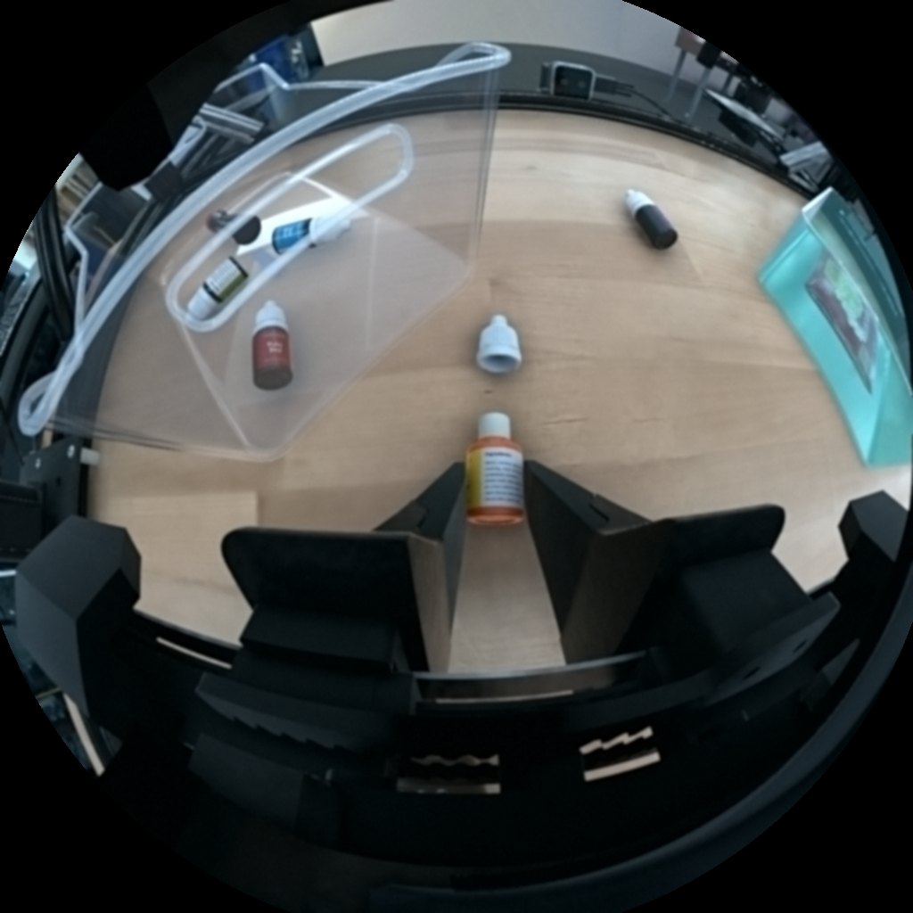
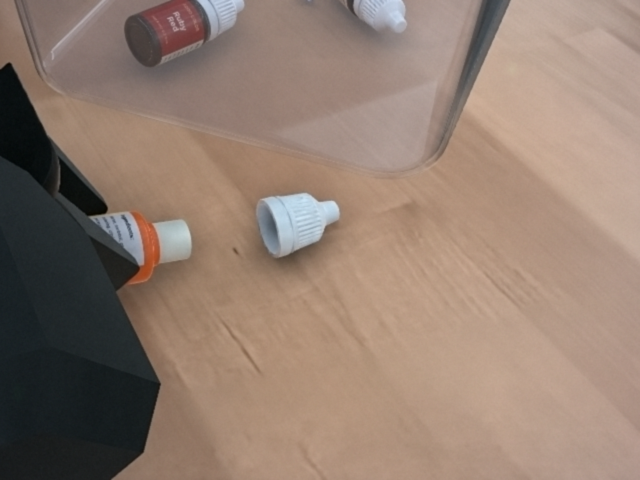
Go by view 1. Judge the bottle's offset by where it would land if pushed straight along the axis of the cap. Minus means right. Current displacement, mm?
2 mm

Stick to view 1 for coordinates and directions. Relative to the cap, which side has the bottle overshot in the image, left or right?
Left

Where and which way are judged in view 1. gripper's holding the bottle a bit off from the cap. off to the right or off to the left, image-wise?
to the left

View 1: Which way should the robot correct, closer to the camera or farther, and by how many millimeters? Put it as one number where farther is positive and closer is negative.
+3 mm

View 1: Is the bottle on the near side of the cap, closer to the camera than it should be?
Yes

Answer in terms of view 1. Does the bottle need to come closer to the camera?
No.

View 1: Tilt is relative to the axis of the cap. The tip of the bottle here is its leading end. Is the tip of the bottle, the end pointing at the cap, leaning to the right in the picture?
No

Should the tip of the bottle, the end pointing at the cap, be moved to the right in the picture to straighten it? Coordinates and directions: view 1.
Yes

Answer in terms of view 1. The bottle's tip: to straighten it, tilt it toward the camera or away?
Toward, by 10°.

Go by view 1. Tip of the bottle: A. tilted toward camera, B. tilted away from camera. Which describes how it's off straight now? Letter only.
B
